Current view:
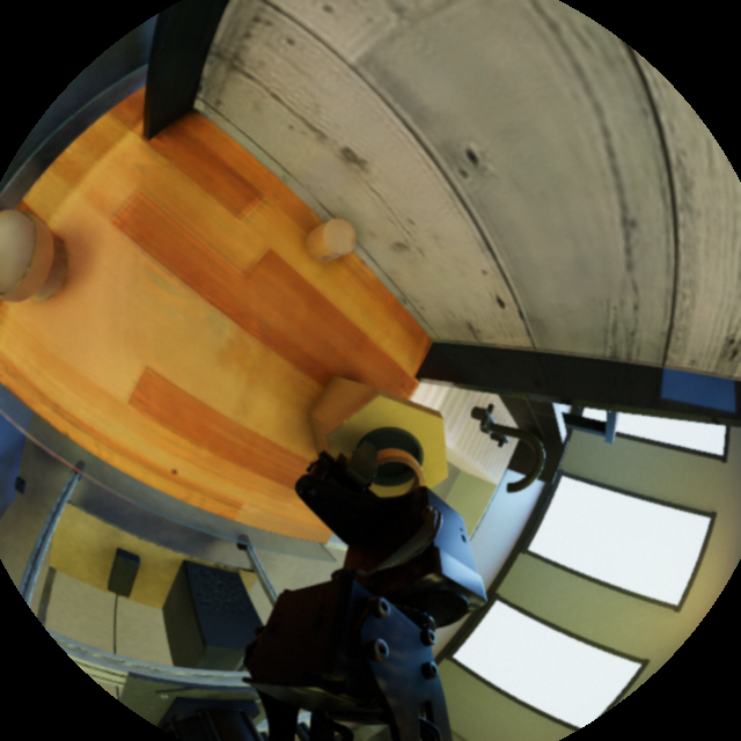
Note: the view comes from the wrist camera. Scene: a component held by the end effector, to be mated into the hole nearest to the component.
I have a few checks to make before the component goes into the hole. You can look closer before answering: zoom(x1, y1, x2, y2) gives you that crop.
zoom(310, 400, 440, 530)
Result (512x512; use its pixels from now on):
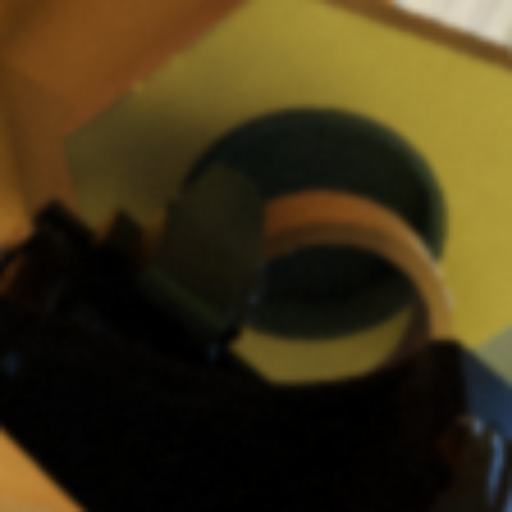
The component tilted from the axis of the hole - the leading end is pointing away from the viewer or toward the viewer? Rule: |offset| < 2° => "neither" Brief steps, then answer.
If it were straight, the component would be seen about 32° from end-on
It's seen about 24° from end-on
Its back end leans 32 - 24 = 8° toward the viewer, so its leading end points away from the viewer
Answer: away
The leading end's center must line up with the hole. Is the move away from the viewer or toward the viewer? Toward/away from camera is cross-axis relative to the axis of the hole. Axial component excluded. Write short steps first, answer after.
Leading end at [315, 303], hole at [310, 231]
Gap along the axis ≈ 9.5 mm
Pushed straight in, it lands at [315, 274]
Its miss has a component of 43.5 px away from the viewer
Scale that way ≈ 4.95 px/mm
Offset = 43.5 / 4.95 = 8.8 mm
Answer: toward
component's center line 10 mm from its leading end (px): [322, 327]
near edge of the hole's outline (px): [308, 119]
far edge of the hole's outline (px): [311, 331]
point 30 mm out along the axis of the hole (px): [311, 326]
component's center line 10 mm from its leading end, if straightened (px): [316, 336]
